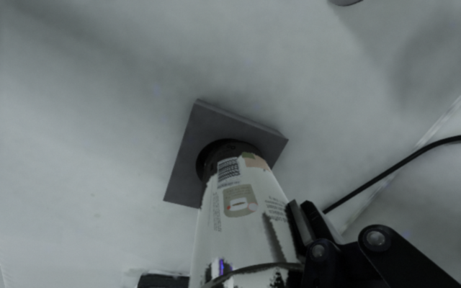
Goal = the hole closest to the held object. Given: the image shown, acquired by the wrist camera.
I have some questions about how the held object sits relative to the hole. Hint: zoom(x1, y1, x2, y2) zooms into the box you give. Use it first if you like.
zoom(130, 48, 370, 288)
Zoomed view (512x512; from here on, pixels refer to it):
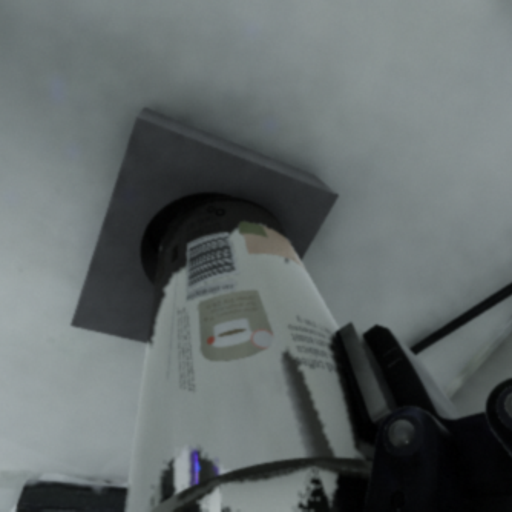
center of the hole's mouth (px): (206, 253)
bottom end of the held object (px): (224, 256)
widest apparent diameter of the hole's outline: 131 px
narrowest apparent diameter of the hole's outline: 112 px
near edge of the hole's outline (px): (195, 193)
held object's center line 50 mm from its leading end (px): (236, 320)
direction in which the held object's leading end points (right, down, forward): [-0.08, -0.40, 0.91]
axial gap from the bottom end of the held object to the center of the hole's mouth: 2 mm
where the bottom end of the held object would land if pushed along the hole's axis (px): (223, 255)
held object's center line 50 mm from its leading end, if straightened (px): (237, 320)
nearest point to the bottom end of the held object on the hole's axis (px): (207, 255)

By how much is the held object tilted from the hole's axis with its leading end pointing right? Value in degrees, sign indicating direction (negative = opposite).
1

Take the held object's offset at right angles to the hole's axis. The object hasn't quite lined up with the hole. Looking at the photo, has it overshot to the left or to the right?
It has overshot to the right.

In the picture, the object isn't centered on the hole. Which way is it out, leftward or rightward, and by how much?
Rightward, 9 mm

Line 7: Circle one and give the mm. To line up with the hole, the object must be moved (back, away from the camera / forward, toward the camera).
Forward, toward the camera, 3 mm
